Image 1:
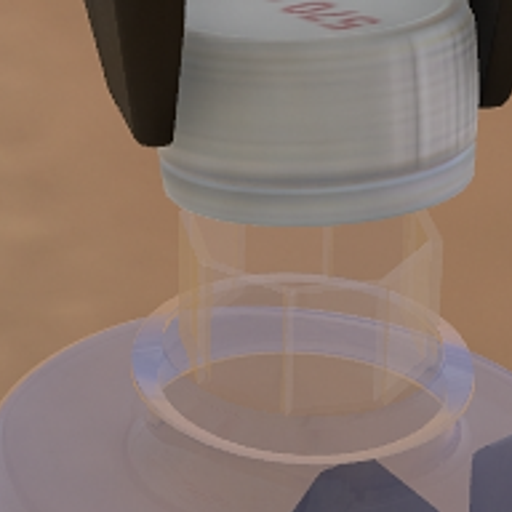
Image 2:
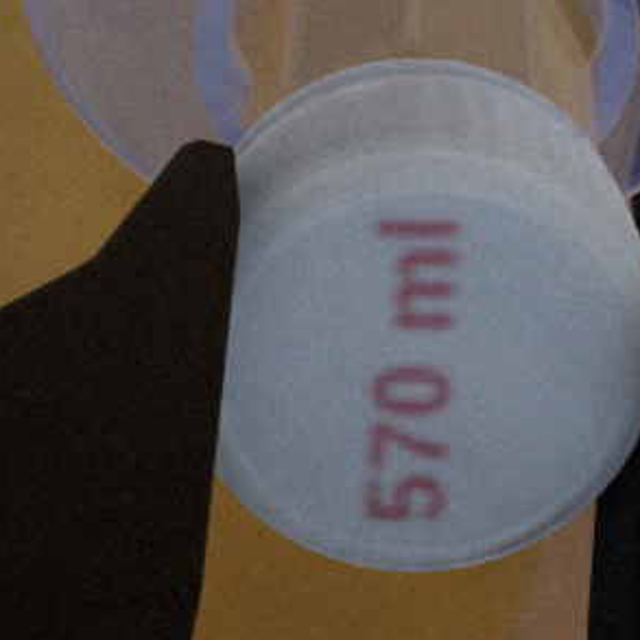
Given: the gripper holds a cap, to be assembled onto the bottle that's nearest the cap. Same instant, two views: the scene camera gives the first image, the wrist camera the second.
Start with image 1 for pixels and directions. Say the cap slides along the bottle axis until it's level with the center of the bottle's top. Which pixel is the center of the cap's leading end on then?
(317, 234)
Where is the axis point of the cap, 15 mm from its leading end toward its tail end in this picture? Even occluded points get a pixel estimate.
(311, 38)
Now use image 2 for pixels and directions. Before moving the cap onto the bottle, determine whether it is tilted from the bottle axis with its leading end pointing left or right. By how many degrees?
Left, 3°
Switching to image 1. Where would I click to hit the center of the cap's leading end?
(319, 182)
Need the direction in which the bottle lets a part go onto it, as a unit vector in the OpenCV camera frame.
[-0.05, 0.81, 0.58]
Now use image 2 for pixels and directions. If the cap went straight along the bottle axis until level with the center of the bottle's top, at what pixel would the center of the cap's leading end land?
(413, 200)
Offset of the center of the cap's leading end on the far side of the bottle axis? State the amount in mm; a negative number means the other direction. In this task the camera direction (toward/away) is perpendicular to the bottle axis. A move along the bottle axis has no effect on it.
1.8
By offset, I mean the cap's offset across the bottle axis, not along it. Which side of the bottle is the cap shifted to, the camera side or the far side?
The far side, 1.8 mm.
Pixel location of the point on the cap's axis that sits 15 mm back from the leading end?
(421, 350)
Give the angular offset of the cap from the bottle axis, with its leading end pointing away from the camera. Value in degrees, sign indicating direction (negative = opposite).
14
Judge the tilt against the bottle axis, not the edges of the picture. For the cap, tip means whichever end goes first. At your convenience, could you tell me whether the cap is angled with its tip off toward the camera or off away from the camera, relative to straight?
Away
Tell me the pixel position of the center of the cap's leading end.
(412, 252)
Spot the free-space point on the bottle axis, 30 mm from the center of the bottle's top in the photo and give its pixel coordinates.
(413, 467)
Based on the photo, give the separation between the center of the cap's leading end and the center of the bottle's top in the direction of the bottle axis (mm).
6.2 mm
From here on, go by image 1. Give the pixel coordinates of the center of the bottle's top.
(310, 226)
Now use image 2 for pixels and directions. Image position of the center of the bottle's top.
(417, 182)
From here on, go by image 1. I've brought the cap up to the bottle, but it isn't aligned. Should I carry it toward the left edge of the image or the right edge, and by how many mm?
The left edge, 0.8 mm
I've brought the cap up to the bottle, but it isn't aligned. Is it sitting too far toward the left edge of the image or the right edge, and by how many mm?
The right edge, 0.8 mm
